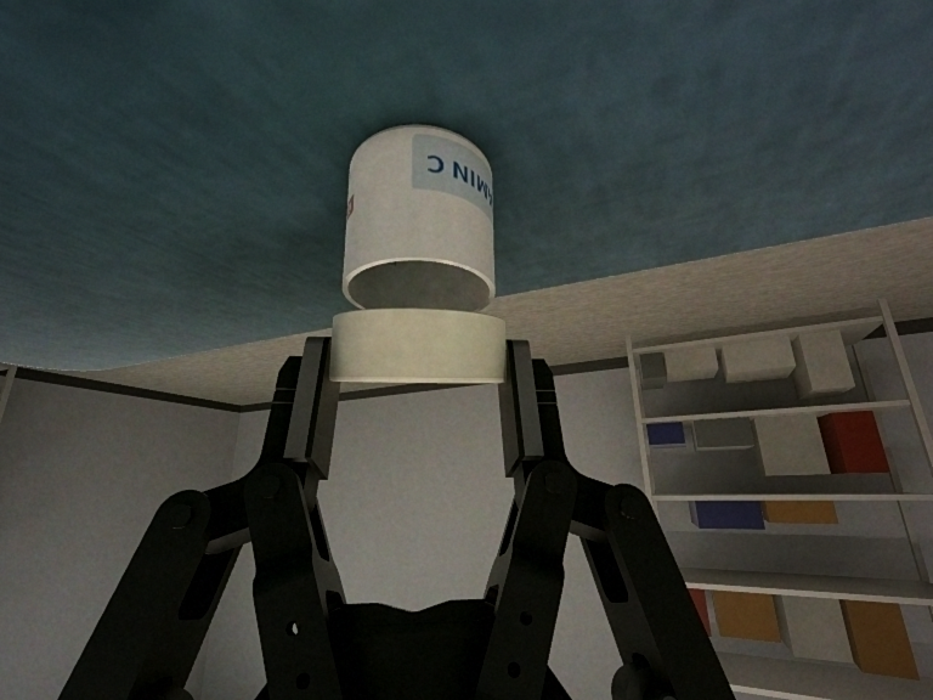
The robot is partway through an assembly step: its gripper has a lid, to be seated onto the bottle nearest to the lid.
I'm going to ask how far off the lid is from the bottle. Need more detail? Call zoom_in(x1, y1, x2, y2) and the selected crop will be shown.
zoom_in(290, 160, 590, 460)
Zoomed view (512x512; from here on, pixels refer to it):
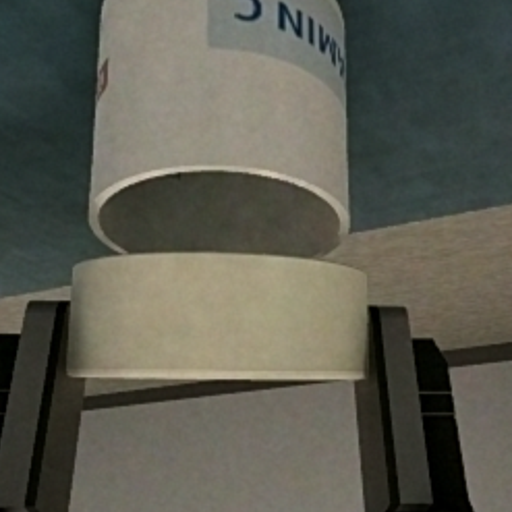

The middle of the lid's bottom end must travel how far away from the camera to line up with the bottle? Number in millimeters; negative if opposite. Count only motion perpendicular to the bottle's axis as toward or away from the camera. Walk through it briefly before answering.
Leading end at (222, 274), bottle at (221, 229)
Gap along the axis ≈ 9.1 mm
Pushed straight on, it lands at (223, 228)
Its miss has a component of 0.5 px closer to the camera
Scale that way ≈ 2.21 px/mm
Offset = 0.5 / 2.21 = 0.2 mm
Final answer: 0.2

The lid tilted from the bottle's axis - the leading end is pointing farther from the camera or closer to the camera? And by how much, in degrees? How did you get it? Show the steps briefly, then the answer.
If it were straight, the lid would be seen about 69° from end-on
It's seen about 83° from end-on
Its rear end leans 83 - 69 = 14° farther from the camera, so its leading end points closer to the camera
Final answer: 14 degrees closer

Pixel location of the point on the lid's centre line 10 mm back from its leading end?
(221, 328)

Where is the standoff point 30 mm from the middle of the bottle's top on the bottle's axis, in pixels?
(218, 384)
